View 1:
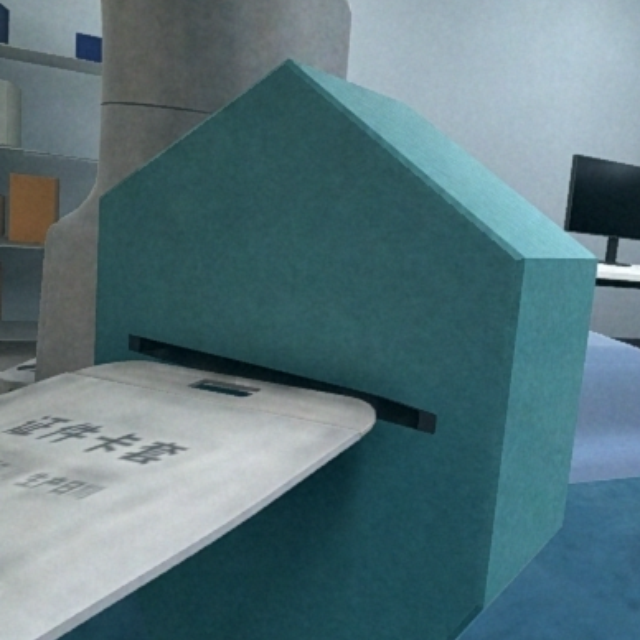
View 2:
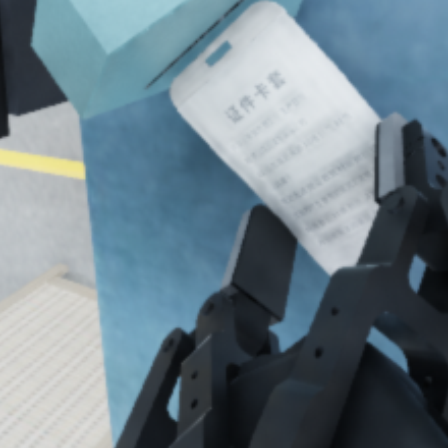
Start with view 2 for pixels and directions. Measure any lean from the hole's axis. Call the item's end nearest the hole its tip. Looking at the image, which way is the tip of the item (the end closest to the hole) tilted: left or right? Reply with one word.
left
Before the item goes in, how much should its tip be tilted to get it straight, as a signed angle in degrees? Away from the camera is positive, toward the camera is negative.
+8°
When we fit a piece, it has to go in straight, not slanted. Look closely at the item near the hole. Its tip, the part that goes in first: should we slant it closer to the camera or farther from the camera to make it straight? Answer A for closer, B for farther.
B
